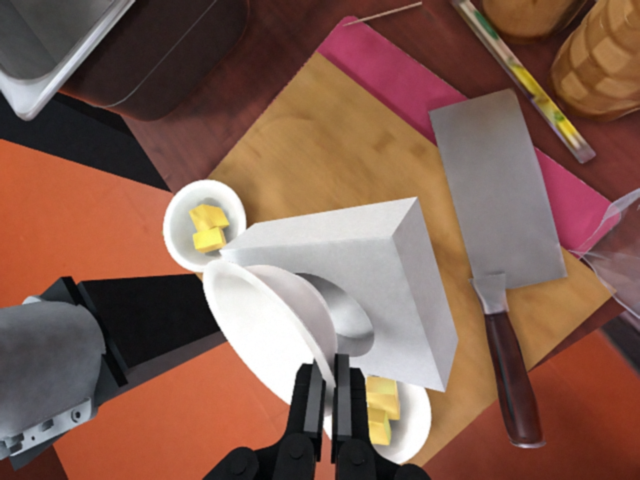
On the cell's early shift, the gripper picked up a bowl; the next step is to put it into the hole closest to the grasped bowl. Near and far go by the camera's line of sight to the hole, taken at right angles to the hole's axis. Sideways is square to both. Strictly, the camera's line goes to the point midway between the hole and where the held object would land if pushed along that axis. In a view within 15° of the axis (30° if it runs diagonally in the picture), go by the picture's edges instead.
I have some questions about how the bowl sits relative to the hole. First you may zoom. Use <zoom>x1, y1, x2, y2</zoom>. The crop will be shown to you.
<zoom>180, 110, 450, 380</zoom>
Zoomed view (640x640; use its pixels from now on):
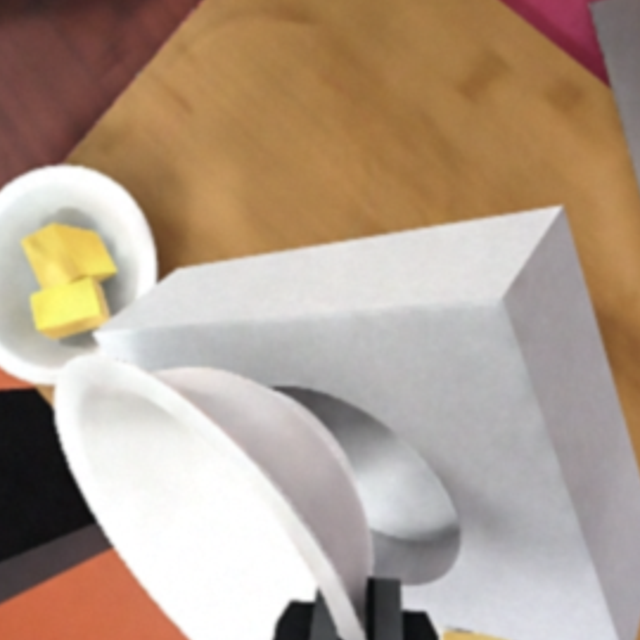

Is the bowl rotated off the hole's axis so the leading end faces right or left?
right

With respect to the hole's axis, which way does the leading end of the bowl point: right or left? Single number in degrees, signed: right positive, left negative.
8.3

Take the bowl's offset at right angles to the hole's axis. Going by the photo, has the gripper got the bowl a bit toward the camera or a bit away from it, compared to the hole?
A bit toward the camera, 19.3 mm.

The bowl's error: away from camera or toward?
Toward the camera.
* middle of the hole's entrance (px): [337, 491]
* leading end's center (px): [293, 457]
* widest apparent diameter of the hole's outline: 268 px
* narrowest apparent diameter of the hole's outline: 143 px
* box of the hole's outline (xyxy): [232, 386, 459, 585]
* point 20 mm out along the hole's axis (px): [298, 546]
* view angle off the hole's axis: 58.0 degrees
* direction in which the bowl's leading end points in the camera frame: [0.63, -0.46, 0.62]
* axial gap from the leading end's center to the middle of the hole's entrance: 12.3 mm
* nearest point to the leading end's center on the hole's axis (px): [314, 524]
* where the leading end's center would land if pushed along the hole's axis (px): [320, 425]
